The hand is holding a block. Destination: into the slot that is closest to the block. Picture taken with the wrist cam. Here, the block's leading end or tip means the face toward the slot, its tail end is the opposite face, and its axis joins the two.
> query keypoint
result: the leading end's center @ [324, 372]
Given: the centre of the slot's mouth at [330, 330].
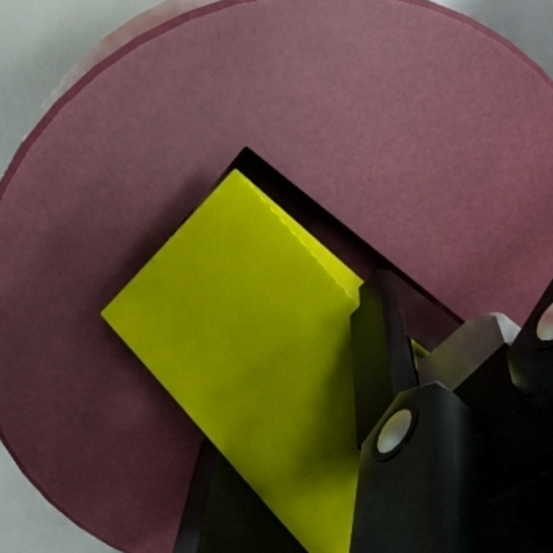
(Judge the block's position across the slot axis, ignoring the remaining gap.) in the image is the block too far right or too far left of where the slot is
too far left

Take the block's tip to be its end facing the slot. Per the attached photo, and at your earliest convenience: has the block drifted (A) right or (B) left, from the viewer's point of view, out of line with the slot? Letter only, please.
B

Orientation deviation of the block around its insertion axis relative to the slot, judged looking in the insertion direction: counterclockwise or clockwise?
clockwise

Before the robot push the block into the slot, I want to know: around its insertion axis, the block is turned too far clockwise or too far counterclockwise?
Too far clockwise

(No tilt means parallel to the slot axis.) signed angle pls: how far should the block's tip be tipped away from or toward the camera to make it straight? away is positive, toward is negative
-5°

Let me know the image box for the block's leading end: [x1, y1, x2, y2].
[98, 166, 529, 537]

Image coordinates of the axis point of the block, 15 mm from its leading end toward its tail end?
[323, 428]

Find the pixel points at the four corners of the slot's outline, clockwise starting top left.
[246, 145], [507, 355], [395, 475], [115, 299]

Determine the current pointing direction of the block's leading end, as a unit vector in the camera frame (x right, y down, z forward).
[-0.06, -0.38, 0.92]

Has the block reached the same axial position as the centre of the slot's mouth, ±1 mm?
no

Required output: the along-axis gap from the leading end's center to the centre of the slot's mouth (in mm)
13

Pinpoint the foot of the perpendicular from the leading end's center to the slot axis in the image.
[348, 368]

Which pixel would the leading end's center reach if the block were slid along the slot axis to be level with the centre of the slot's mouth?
[308, 333]

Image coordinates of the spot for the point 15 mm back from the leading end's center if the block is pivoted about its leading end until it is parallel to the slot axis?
[347, 427]
